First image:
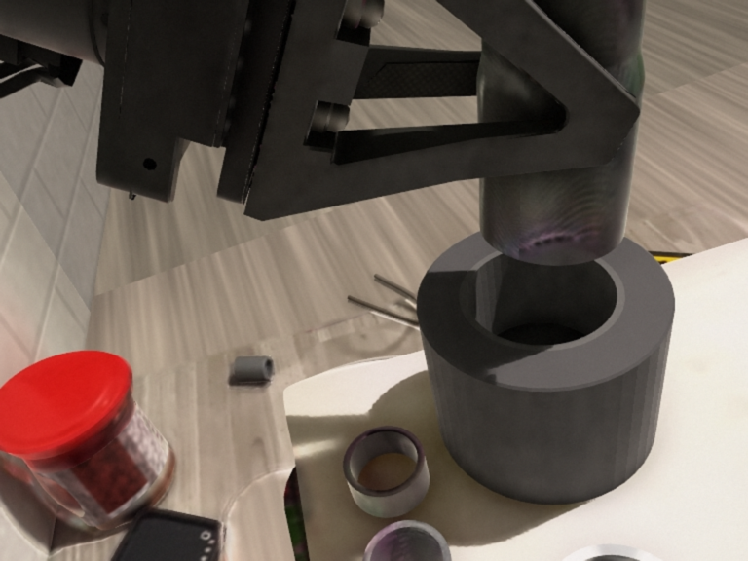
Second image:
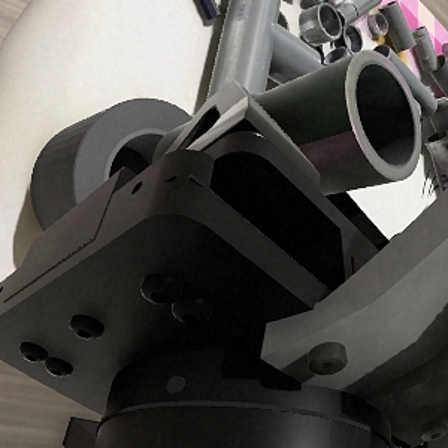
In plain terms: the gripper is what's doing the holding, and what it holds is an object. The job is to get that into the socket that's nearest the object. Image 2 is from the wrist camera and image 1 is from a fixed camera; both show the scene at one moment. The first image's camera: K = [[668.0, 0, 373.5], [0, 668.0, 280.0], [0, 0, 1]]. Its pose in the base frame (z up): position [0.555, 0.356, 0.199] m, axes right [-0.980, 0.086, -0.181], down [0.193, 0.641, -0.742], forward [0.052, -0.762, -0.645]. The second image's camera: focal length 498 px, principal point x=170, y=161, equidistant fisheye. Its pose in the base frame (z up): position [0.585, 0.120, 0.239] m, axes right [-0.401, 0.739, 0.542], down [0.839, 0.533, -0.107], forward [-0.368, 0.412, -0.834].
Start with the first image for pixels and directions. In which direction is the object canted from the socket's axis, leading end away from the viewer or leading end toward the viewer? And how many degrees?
4° toward

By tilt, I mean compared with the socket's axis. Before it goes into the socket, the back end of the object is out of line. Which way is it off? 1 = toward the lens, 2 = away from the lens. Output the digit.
2

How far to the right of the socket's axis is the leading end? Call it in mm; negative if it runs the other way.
3.5

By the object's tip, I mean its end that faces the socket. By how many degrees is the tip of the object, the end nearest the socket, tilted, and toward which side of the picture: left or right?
3° to the left

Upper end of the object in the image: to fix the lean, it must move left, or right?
left
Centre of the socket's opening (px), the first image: x=539, y=292
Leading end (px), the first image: x=550, y=224
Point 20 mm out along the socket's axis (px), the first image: x=538, y=240
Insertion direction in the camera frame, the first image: [0.18, 0.74, 0.65]
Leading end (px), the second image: x=194, y=173
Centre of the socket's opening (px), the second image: x=155, y=183
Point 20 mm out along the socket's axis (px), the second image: x=181, y=180
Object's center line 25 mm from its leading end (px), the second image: x=235, y=160
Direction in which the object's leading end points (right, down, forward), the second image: [-0.53, 0.19, 0.83]
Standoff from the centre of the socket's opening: 25.5 mm
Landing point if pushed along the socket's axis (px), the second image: x=160, y=178
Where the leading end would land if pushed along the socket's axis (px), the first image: x=551, y=292
